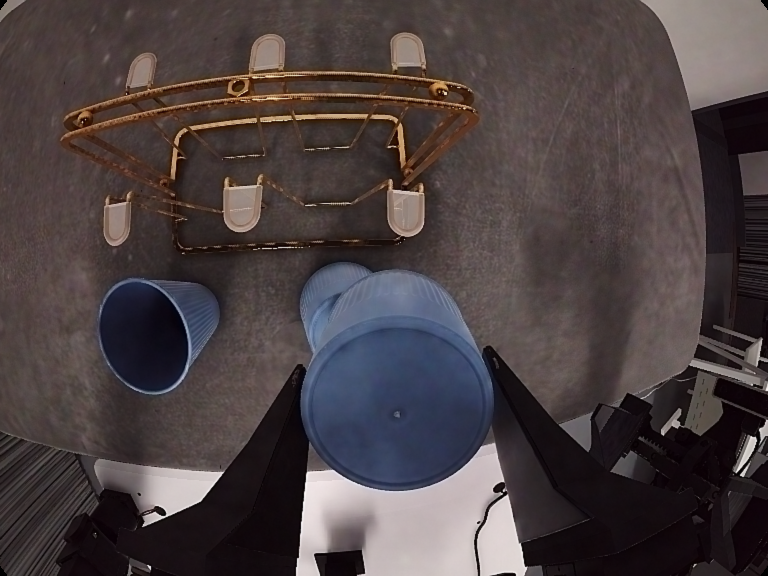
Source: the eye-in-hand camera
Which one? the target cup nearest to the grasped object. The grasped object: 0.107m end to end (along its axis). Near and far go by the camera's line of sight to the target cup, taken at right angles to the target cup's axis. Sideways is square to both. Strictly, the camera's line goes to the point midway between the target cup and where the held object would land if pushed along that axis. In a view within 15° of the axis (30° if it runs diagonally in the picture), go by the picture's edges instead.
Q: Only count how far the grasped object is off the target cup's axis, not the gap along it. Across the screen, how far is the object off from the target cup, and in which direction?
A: 22.0 mm to the right
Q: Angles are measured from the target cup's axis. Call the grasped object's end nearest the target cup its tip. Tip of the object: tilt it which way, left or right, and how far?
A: 8° to the left
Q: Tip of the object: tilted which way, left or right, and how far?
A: 8° to the right
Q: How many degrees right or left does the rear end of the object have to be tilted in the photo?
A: 8° right.
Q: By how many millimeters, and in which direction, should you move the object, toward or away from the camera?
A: 10.9 mm toward the camera
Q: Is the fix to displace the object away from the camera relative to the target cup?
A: No
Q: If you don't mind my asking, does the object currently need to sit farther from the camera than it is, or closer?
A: closer
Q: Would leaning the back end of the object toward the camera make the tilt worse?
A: Yes
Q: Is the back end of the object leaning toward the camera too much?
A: Yes
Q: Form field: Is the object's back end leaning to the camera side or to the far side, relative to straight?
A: The back end leans 9° to the camera side.
